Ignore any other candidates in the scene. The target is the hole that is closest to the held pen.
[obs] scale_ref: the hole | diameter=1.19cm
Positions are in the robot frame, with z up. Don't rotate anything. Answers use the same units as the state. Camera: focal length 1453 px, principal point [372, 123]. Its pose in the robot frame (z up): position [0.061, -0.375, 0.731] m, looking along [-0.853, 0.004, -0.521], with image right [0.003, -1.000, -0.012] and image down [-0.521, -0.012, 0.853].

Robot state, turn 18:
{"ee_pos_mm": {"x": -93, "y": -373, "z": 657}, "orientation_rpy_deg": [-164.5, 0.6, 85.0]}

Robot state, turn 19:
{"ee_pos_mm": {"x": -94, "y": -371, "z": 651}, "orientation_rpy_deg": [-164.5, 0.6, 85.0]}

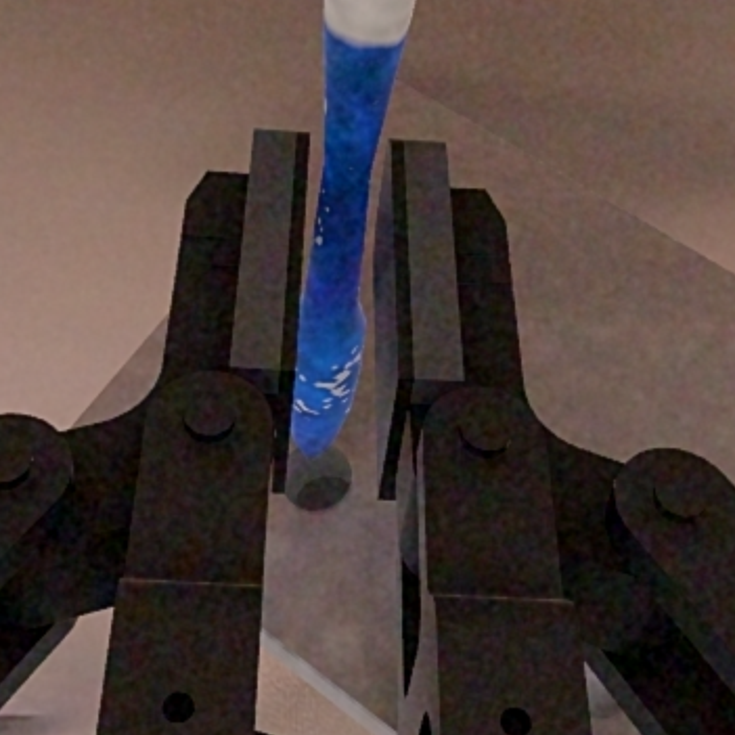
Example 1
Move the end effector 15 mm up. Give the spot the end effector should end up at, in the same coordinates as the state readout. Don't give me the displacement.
{"x": -94, "y": -371, "z": 666}
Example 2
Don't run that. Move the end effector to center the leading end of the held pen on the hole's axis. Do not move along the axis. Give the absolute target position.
{"x": -94, "y": -371, "z": 652}
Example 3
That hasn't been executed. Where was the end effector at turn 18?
{"x": -93, "y": -373, "z": 657}
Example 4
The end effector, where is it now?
{"x": -94, "y": -371, "z": 651}
